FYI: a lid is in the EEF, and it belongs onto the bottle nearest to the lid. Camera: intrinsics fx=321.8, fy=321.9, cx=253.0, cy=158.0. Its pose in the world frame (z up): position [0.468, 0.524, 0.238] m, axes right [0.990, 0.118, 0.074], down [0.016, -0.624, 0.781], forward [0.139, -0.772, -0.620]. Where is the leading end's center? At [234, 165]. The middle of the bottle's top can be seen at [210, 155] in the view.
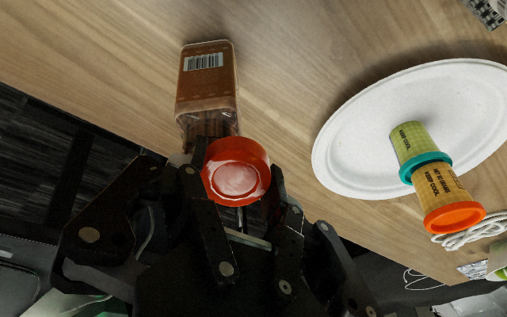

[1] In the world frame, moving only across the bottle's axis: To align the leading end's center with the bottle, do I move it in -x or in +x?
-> -x

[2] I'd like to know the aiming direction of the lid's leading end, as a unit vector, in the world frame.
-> [0.04, -0.28, -0.96]

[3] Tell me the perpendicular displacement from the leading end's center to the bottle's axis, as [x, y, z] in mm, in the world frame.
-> [-15.8, -1.2, 0.0]

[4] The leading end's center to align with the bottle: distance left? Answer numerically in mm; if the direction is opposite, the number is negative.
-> 15.8

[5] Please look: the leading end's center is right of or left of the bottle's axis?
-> Right

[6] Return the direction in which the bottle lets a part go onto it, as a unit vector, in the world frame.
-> [0.00, 0.00, -1.00]

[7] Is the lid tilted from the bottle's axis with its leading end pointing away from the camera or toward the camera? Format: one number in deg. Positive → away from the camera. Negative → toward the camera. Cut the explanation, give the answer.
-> 17

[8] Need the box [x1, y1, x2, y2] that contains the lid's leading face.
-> [200, 135, 268, 191]

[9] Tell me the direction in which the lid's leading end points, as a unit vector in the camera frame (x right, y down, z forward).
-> [-0.06, -0.57, 0.82]

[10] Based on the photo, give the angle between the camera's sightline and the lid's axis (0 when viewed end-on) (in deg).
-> 36°

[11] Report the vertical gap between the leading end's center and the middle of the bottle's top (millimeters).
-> 9.0 mm

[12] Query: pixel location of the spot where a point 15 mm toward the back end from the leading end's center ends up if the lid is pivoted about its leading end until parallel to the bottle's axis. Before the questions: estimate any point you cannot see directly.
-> [235, 184]

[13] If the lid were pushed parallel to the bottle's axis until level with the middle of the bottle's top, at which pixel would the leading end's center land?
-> [234, 154]
